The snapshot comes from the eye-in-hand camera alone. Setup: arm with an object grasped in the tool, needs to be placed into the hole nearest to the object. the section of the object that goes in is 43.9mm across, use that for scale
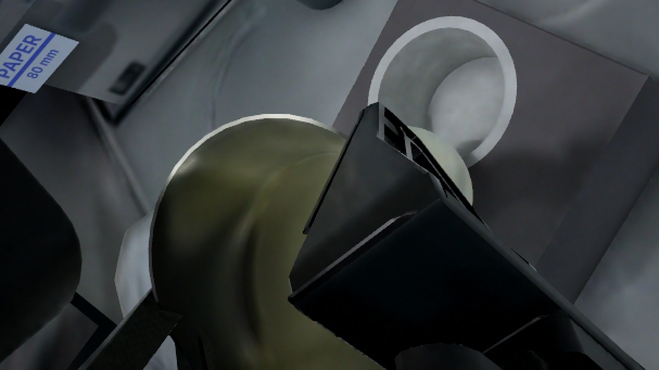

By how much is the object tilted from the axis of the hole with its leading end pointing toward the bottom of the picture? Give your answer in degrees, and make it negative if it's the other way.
-10

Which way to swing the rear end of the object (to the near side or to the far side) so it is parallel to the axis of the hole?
far side

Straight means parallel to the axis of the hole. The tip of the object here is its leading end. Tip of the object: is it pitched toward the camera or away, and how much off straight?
Away, 19°
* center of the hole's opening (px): [437, 95]
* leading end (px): [405, 193]
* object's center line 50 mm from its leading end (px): [356, 222]
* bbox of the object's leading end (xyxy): [341, 126, 472, 259]
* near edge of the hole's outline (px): [499, 116]
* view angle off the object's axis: 17 degrees
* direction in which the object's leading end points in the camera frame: [0.34, -0.13, 0.93]
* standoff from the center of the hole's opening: 12 mm
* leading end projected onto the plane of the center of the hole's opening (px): [422, 198]
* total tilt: 21 degrees
